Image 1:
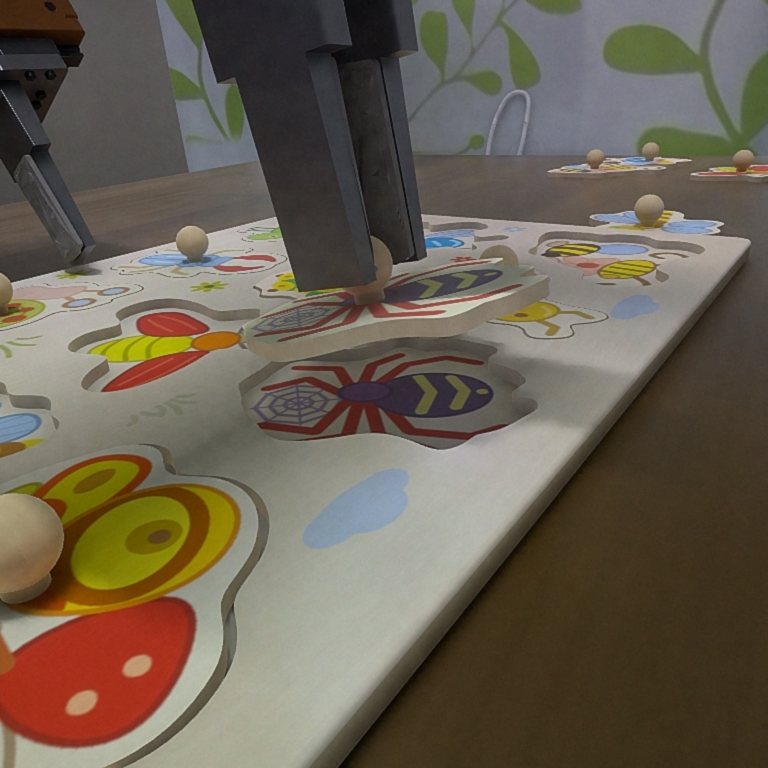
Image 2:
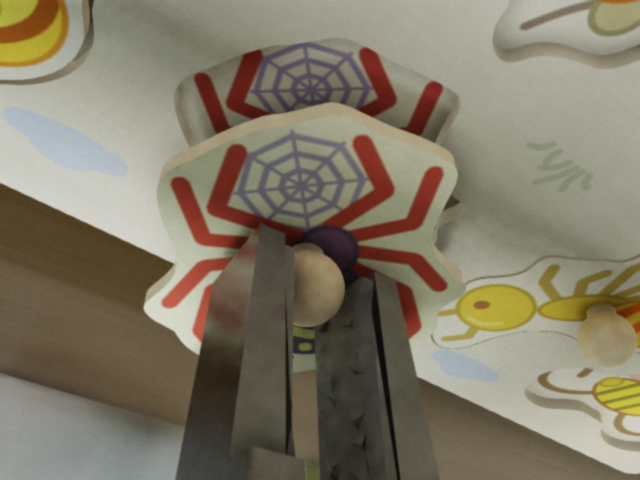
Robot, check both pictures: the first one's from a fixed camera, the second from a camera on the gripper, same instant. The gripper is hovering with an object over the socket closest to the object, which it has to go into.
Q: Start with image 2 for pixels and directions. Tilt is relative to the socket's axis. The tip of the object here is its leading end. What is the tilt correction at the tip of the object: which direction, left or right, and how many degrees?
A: Right, 5.7°
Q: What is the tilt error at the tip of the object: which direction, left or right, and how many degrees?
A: Left, 5.7°
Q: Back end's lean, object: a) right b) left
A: a
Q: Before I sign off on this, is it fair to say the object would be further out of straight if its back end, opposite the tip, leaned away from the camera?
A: No
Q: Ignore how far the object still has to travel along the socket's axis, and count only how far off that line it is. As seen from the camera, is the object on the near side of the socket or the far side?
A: far
